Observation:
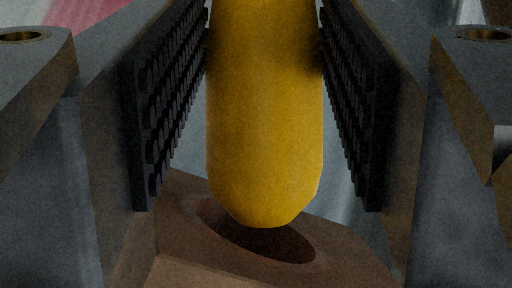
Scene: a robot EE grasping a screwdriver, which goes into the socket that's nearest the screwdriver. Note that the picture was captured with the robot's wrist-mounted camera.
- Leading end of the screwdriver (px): (264, 218)
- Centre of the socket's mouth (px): (255, 228)
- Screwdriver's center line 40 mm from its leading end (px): (262, 54)
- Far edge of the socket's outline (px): (263, 211)
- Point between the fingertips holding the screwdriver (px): (263, 23)
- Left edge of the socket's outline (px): (196, 202)
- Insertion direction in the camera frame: [-0.38, 0.91, 0.18]
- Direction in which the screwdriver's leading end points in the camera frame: [0.02, 0.98, 0.21]
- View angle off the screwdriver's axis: 70°
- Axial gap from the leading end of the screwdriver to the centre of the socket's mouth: 5 mm
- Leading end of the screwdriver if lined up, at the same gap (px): (262, 212)
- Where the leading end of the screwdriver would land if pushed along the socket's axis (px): (256, 234)

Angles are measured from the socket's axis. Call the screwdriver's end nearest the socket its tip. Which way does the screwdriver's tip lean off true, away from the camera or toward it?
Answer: Away

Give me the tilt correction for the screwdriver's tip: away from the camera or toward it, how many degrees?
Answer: Toward the camera, 5°

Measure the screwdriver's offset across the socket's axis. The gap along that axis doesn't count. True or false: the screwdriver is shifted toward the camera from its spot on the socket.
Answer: True

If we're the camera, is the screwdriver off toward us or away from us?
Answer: toward us

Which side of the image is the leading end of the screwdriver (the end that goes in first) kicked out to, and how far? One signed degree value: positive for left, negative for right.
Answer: -23°

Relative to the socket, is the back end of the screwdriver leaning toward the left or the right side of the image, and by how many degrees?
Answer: Toward the left side, 23 degrees

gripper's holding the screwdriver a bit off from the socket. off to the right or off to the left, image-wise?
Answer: to the right

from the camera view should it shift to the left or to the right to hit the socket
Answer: to the left
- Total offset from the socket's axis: 4 mm
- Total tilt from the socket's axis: 23°
